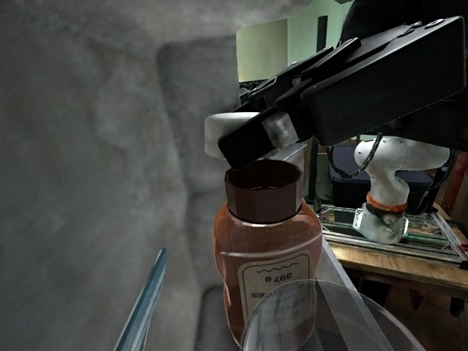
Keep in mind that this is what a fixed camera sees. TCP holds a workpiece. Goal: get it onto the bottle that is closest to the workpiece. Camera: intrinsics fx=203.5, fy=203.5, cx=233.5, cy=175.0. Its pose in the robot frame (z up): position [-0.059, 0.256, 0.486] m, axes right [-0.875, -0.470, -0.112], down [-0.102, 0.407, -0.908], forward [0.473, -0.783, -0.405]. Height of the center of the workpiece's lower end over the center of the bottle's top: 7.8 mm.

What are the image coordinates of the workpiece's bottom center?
(242, 149)

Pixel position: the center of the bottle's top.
(262, 171)

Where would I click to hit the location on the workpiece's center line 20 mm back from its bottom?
(242, 121)

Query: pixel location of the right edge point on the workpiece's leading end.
(280, 149)

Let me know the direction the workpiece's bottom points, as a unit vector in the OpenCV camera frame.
[0.02, 0.93, 0.37]

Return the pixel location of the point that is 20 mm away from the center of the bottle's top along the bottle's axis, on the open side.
(260, 140)

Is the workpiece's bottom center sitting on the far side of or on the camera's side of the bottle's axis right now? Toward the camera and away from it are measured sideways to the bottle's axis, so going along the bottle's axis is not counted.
far side

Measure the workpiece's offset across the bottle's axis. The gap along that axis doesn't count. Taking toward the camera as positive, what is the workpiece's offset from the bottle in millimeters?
-26.1 mm

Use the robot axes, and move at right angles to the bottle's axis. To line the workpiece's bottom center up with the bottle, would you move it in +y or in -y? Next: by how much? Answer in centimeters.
+y, 1.85 cm

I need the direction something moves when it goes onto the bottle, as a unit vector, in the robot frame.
[0.00, 0.00, -1.00]

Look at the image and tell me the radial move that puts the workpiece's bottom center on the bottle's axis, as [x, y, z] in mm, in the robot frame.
[-21.9, 18.5, 0.0]

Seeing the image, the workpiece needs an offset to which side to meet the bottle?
The right

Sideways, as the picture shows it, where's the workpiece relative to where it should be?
Too far left

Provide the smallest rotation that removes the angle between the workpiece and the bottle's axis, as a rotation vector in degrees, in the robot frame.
[-5, 3, 0]

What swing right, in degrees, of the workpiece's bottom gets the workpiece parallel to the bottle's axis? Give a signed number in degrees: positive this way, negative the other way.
+5

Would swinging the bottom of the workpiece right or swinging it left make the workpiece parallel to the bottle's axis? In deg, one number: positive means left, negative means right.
-5

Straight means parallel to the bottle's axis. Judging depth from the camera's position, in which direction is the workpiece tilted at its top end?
Away from the camera's position

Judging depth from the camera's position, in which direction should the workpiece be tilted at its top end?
Toward the camera's position
